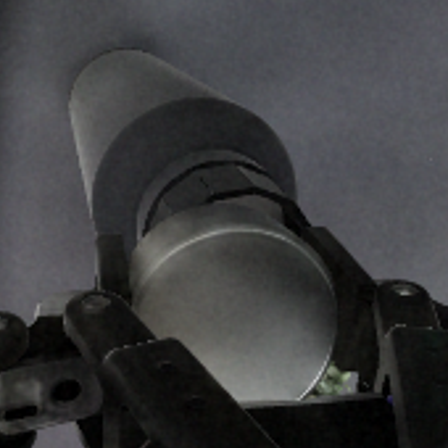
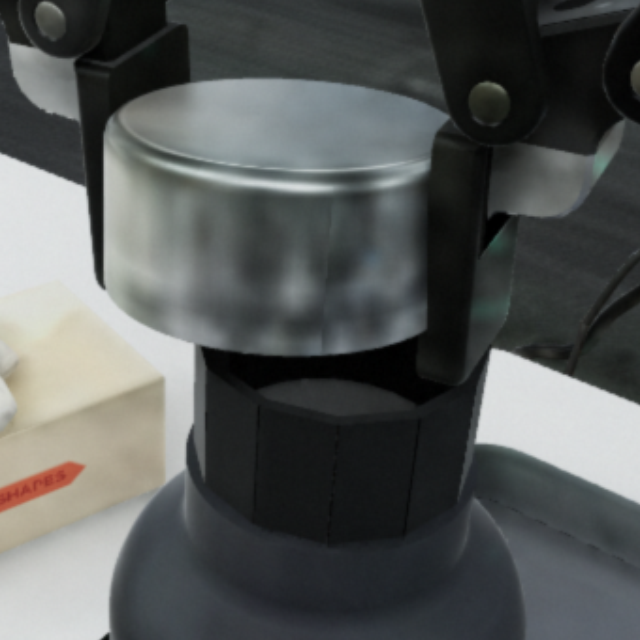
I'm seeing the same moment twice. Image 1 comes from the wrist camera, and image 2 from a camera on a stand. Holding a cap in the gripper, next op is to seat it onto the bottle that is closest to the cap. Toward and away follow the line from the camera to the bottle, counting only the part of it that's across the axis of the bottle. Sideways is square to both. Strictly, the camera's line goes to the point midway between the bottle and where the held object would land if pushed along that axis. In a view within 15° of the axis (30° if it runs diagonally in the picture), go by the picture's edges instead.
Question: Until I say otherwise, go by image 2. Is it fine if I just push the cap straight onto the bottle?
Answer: Not yet. Tilt the cap's tail end 9° toward the camera, pivoting on its leading end. Move the cap 10.0 mm right and 1.1 mm away from the camera. Then push it straight on.
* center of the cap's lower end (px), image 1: (216, 301)
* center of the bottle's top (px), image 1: (242, 267)
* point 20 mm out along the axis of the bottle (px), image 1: (265, 301)
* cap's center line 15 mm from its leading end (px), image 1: (227, 322)
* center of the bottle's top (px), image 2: (343, 333)
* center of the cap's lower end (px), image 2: (278, 282)
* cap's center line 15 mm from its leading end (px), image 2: (283, 182)
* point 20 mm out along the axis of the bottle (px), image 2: (354, 215)
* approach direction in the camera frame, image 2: [-0.03, 0.81, 0.59]
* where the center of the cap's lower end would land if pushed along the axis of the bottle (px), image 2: (275, 333)
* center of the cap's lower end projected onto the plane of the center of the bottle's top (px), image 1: (208, 286)
